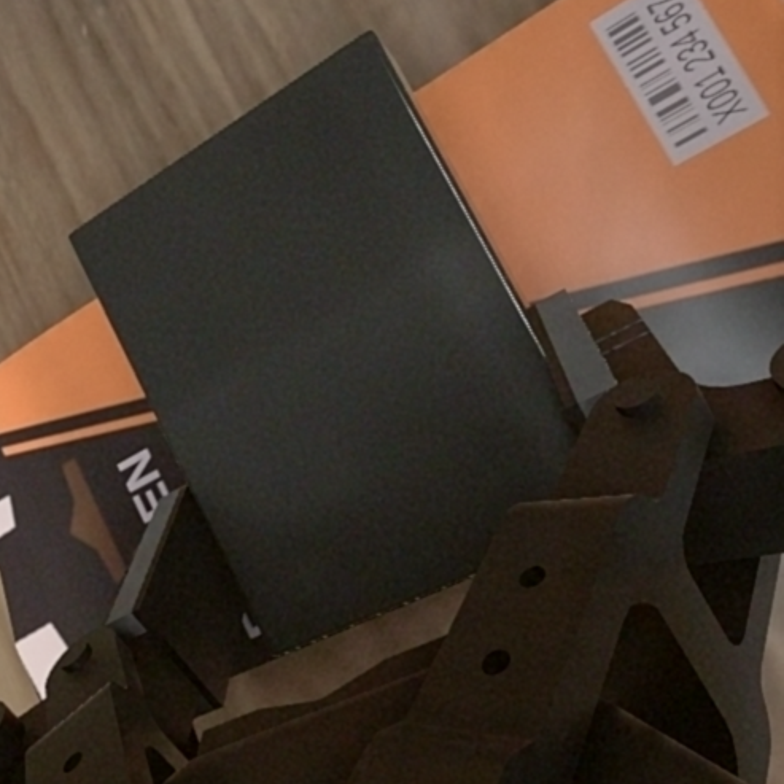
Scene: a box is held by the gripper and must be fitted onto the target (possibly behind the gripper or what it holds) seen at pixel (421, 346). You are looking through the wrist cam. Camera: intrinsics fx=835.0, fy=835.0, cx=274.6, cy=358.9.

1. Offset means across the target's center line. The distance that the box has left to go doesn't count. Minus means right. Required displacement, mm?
-12.0 mm
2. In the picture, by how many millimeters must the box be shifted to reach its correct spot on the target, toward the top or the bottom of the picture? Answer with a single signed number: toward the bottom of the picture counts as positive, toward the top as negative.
-0.7 mm
